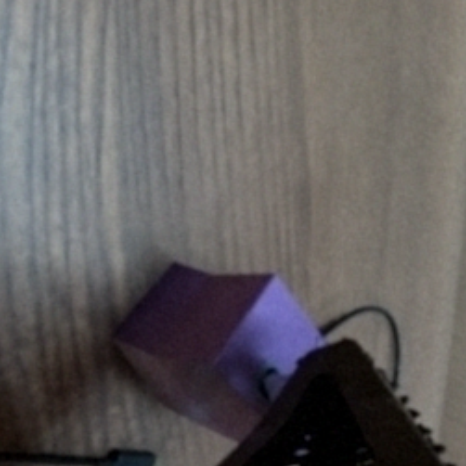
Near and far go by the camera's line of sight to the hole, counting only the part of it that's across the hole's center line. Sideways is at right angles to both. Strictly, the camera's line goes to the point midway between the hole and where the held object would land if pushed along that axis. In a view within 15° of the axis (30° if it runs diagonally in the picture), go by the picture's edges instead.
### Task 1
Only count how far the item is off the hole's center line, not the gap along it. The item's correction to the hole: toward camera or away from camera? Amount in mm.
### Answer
Away from camera, 3 mm.
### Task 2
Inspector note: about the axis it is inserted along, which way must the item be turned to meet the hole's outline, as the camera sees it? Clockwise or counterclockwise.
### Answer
counterclockwise
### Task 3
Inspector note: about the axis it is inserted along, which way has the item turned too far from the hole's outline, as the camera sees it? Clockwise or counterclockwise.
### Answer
clockwise
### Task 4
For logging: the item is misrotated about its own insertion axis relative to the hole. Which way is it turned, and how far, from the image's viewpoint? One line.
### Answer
clockwise 22 degrees
